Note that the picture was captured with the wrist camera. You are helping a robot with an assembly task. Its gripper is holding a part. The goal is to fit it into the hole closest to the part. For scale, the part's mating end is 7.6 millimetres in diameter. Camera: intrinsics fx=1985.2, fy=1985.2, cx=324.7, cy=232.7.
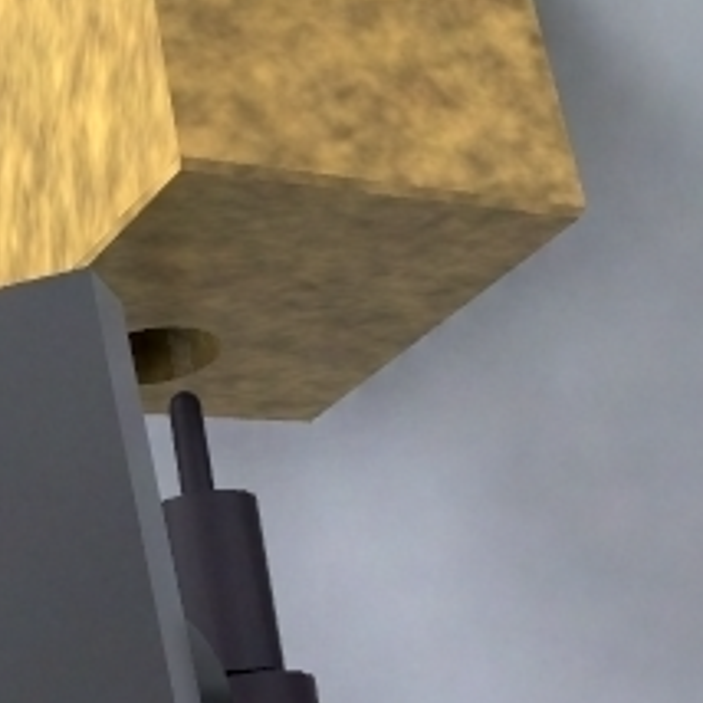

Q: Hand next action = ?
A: Shift the part 1.7 mm to the left. Then slide it straight in.
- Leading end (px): [182, 392]
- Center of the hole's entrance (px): [151, 357]
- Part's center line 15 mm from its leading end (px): [215, 607]
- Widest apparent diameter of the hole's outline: 143 px
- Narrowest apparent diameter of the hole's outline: 55 px
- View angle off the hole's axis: 67°
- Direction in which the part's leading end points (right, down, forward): [-0.17, -0.90, 0.40]
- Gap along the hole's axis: 2.9 mm
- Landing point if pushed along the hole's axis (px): [176, 353]
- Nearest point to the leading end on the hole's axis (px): [156, 395]
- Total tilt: 2°
